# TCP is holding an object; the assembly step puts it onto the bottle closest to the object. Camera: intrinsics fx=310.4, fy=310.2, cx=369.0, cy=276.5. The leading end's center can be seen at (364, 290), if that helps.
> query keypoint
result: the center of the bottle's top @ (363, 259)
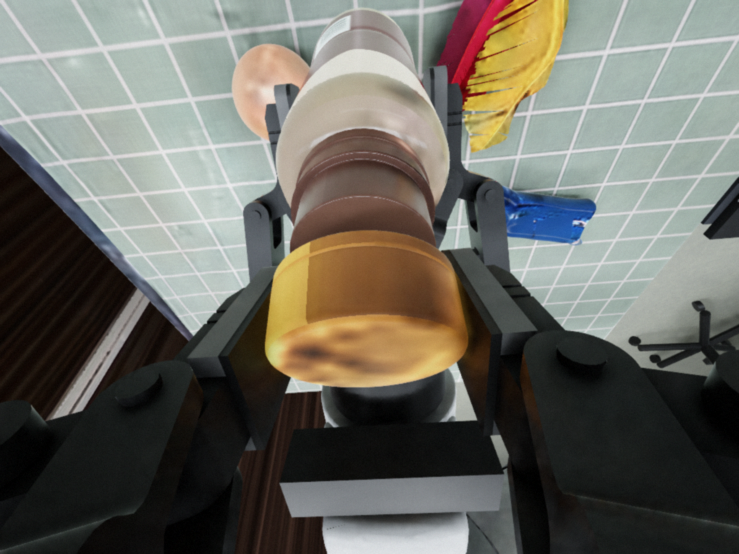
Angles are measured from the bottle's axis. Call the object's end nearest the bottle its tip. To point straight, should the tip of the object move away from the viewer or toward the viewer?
away

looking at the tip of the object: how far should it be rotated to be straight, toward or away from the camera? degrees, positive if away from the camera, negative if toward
+9.2°

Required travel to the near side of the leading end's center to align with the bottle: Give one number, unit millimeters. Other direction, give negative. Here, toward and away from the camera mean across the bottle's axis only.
2.2

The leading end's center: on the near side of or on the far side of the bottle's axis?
Far side

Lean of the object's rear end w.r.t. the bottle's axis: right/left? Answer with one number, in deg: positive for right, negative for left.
1.3

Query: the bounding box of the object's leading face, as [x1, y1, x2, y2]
[273, 229, 454, 328]

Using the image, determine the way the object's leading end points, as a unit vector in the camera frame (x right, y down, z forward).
[-0.05, -0.82, 0.56]

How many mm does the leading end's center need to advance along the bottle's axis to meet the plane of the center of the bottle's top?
7.8 mm

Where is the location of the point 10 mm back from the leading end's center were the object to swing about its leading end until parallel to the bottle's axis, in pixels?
(365, 327)

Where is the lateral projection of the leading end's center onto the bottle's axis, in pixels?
(363, 283)
